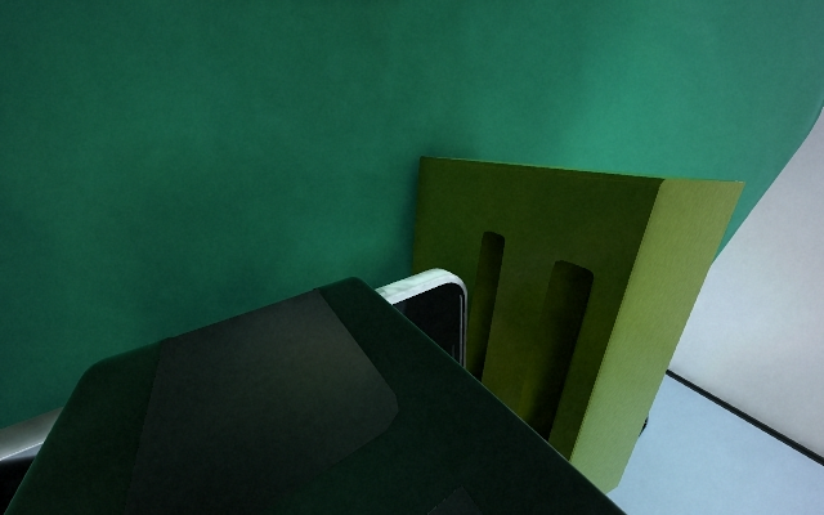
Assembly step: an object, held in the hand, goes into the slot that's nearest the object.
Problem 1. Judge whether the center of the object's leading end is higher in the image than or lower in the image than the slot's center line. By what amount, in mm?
lower, 6 mm
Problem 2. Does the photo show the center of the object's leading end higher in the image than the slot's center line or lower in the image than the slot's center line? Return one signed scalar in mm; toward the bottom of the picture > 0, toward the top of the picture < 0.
6
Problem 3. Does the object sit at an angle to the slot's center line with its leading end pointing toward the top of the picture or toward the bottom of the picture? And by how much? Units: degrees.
up, 12 degrees
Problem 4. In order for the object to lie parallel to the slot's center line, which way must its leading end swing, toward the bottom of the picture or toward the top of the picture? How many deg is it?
down, 12 degrees
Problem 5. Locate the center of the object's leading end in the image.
(459, 340)
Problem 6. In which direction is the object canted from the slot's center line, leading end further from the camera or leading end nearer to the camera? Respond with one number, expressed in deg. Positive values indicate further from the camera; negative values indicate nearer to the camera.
1
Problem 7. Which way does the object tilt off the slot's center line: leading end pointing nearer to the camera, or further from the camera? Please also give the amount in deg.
further, 1 degree
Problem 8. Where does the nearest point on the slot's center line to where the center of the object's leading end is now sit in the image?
(468, 324)
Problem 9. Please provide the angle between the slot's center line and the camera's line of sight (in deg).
55 degrees
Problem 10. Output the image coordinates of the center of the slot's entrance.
(479, 322)
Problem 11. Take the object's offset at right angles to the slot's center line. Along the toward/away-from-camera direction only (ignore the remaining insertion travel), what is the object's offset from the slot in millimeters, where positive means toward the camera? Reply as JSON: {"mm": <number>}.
{"mm": -10}
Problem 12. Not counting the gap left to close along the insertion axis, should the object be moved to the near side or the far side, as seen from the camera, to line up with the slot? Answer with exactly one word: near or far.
near
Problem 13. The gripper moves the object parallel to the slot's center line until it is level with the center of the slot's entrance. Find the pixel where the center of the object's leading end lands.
(470, 338)
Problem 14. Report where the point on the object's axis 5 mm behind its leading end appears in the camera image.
(451, 345)
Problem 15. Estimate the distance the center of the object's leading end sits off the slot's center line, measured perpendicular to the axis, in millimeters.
11 mm
